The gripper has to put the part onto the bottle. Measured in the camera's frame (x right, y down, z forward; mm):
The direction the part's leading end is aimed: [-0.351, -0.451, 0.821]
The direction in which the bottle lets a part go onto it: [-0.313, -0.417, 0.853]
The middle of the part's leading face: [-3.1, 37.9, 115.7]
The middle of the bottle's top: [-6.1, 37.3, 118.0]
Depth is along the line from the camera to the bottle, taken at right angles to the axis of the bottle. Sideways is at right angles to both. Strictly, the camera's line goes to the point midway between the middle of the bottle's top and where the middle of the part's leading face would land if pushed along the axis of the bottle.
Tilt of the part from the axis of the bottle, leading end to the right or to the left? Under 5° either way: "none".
none

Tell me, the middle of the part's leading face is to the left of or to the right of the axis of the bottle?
Right

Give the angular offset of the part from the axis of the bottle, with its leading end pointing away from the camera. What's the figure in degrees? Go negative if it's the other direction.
-3.1
